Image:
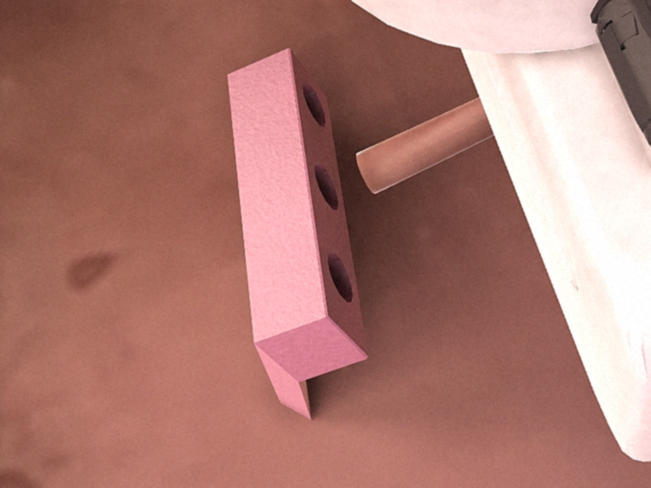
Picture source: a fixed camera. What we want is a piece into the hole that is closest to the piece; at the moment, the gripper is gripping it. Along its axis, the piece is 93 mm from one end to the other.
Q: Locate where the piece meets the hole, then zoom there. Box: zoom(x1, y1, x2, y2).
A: zoom(270, 20, 530, 280)
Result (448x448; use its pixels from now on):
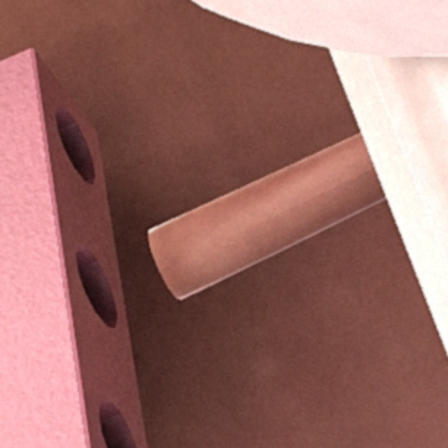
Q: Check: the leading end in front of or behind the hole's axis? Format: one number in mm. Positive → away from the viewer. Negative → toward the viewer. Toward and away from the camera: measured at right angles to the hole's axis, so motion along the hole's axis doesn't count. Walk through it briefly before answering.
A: Leading end at [164, 264], hole at [96, 286]
Gap along the axis ≈ 11.3 mm
Pushed straight in, it lands at [99, 290]
Its miss has a component of 1.0 px away from the viewer
Scale that way ≈ 1.76 px/mm
Offset = 1.0 / 1.76 = 0.6 mm
So: 0.6
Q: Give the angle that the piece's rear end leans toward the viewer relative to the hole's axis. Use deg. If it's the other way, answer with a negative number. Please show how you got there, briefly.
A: If it were straight, the piece would be seen about 76° from end-on
It's seen about 78° from end-on
Its rear end leans 78 - 76 = 2° away from the viewer, so its leading end points toward the viewer
So: -2
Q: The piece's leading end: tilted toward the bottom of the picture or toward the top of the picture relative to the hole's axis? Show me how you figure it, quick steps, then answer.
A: Leading end at [164, 264]
30 mm back along its center line: [343, 185]
If it were straight, that would be at [345, 194]
The difference has a component of 8.3 px toward the top of the picture
At about 6.64 px/mm, that's 8.3 / 6.64 = 1.3 mm
Its rear end leans asin(1.3 / 30) = 2° that way, so its leading end points toward the bottom of the picture
So: down
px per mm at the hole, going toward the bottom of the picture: 6.4
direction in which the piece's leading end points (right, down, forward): [-0.89, 0.38, 0.25]
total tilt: 3 deg
